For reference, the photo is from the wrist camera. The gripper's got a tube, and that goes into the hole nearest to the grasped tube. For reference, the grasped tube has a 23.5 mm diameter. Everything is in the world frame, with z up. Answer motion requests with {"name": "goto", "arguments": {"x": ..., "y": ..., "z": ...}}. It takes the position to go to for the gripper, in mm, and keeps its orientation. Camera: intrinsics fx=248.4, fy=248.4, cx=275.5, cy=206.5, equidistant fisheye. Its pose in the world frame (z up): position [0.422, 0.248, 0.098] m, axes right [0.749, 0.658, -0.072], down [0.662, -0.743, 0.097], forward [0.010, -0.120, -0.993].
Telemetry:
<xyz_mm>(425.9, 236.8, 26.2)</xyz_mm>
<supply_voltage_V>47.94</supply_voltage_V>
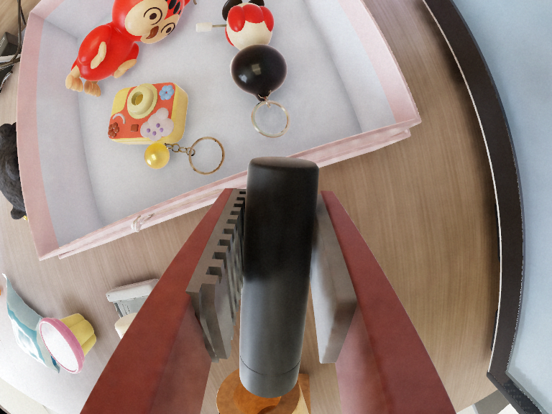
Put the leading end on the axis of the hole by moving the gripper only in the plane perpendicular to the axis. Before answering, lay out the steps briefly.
Now at (425.9, 236.8, 26.2)
Move by (-7.3, -8.4, -2.9)
x: 425.9 - 7.3 = 418.6
y: 236.8 - 8.4 = 228.4
z: 26.2 - 2.9 = 23.3
So: {"name": "goto", "arguments": {"x": 418.6, "y": 228.4, "z": 23.3}}
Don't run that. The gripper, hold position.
{"name": "goto", "arguments": {"x": 425.9, "y": 236.8, "z": 26.2}}
